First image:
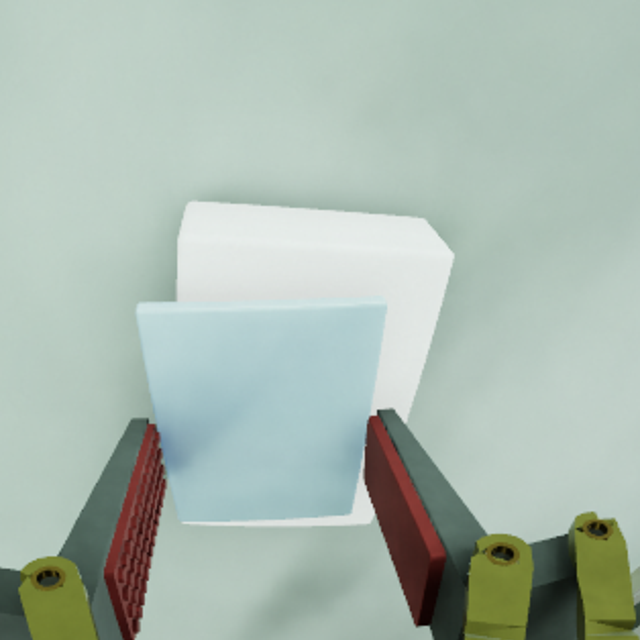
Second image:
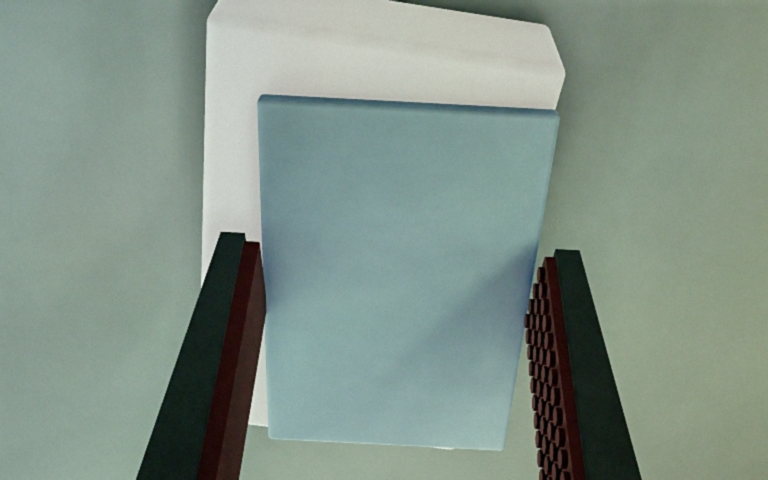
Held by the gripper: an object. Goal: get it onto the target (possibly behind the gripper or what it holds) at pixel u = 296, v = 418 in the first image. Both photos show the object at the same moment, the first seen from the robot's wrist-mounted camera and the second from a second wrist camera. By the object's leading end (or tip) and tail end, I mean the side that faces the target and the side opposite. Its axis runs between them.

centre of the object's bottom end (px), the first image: [263, 427]
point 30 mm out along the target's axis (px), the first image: [309, 503]
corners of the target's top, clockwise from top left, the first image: [176, 235], [458, 253], [372, 526], [179, 525]
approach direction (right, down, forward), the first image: [-0.07, -0.42, 0.90]
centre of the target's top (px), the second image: [353, 273]
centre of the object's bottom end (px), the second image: [396, 288]
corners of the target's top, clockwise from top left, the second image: [204, 14], [569, 69], [456, 453], [196, 421]
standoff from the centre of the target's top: 3.7 mm
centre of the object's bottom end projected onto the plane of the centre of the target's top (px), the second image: [396, 278]
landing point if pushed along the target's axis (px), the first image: [262, 418]

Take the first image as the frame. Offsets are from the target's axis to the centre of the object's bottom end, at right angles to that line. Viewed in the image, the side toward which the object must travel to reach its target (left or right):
Right

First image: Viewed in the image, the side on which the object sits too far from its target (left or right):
Left

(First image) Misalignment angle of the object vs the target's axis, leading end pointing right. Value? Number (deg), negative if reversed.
+1

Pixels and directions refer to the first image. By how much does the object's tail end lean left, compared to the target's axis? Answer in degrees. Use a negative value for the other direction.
+1

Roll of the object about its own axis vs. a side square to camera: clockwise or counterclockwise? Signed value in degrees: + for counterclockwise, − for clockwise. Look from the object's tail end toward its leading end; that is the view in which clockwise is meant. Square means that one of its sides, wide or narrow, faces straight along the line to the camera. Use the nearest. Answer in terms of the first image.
-2

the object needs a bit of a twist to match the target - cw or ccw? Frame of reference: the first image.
cw

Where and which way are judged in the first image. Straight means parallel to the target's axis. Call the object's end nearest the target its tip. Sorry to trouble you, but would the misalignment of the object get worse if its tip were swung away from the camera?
No

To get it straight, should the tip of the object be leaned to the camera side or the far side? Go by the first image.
Lean it 4° to the far side.

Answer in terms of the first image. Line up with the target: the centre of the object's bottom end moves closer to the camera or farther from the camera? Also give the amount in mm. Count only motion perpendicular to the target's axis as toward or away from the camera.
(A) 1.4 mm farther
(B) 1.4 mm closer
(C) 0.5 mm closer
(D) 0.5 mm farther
A

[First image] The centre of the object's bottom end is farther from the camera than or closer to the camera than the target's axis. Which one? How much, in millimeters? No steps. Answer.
closer, 1.4 mm
